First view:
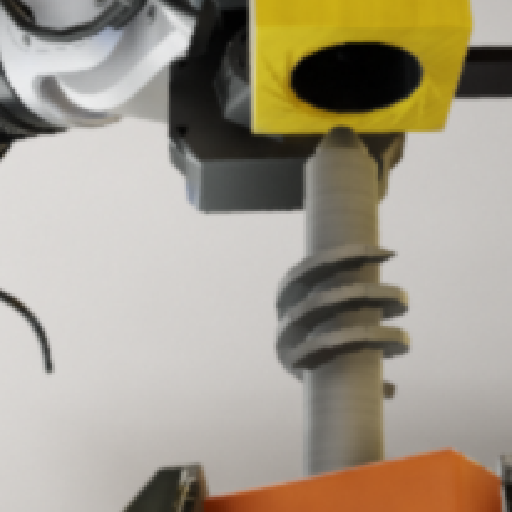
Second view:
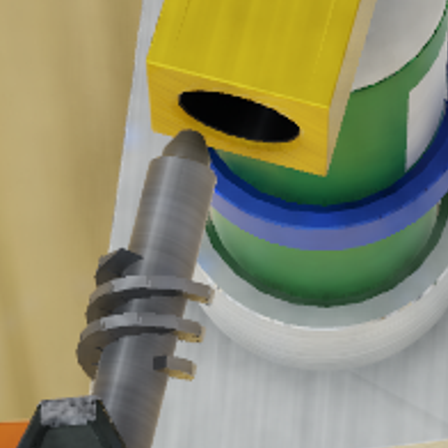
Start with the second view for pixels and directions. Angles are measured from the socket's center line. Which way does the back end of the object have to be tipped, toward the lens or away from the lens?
Away from the lens

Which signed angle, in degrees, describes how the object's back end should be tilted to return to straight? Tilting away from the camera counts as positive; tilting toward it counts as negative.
+4.4°

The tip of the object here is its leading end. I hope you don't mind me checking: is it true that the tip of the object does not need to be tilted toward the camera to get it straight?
No

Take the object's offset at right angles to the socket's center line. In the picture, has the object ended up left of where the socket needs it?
Yes

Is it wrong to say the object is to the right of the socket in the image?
Yes

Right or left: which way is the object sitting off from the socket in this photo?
left

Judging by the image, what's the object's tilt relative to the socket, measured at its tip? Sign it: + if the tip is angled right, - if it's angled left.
-2.9°

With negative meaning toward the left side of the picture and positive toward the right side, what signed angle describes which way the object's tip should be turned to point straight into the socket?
+2.9°

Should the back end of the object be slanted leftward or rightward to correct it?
It should be slanted leftward.

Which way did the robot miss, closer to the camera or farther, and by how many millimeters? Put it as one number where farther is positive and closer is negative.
-0.9 mm

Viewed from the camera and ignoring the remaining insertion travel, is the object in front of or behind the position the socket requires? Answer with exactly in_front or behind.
in_front
